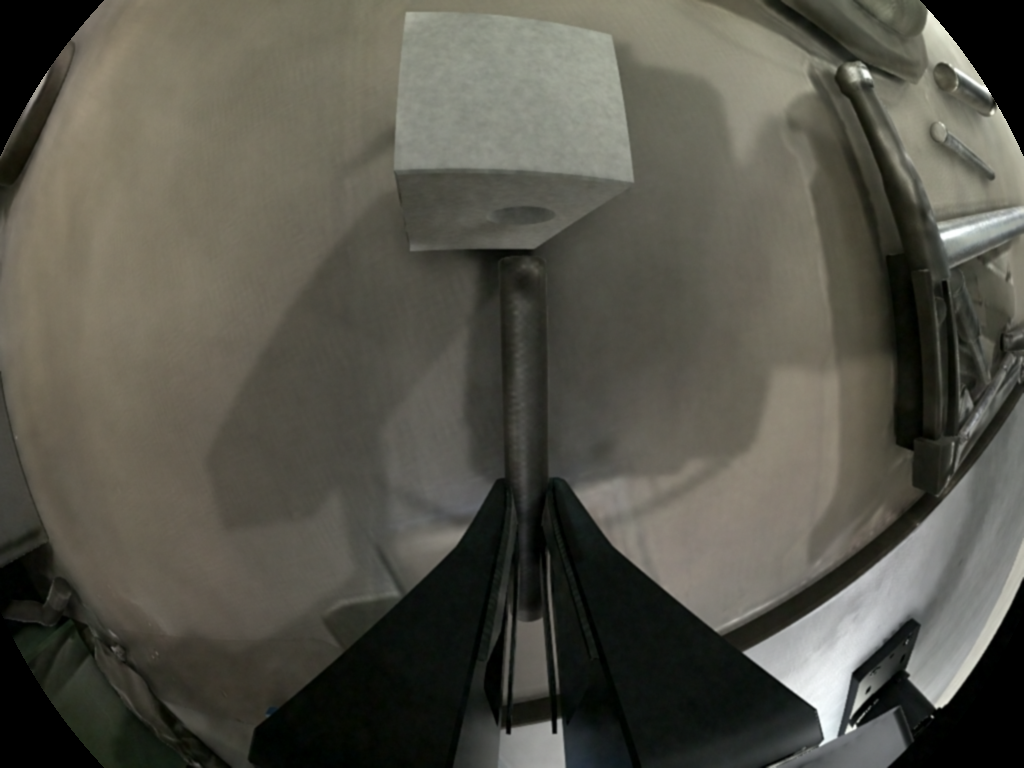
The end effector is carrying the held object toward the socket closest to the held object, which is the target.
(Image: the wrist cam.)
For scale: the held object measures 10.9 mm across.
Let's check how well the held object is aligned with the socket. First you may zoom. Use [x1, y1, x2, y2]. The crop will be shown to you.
[310, 160, 650, 500]
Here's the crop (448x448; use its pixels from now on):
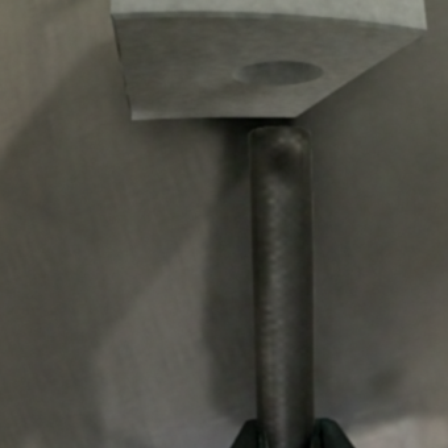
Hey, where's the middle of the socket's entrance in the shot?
[278, 74]
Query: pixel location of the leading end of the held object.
[279, 130]
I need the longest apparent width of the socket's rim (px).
92 px
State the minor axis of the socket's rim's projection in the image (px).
24 px
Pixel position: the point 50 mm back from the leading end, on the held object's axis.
[285, 407]
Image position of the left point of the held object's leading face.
[248, 131]
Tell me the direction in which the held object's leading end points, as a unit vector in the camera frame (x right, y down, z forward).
[-0.03, -0.99, -0.15]
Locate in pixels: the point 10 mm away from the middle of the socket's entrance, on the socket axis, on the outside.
[280, 131]
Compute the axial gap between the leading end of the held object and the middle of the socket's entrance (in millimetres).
9.1 mm
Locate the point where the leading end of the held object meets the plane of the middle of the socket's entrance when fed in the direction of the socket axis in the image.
[277, 80]
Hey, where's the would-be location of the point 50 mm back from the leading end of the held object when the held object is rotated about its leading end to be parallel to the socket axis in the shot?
[288, 406]
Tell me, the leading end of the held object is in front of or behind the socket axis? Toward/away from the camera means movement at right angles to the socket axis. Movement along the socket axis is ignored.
behind
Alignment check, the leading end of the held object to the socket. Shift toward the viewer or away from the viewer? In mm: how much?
toward, 4.3 mm
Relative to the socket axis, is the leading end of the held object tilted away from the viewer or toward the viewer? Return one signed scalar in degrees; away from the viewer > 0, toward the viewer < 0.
0
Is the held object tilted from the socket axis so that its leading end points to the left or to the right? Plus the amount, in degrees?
right, 1 degree
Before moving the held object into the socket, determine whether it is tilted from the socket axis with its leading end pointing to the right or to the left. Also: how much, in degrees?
right, 1 degree
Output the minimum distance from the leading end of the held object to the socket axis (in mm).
4.3 mm
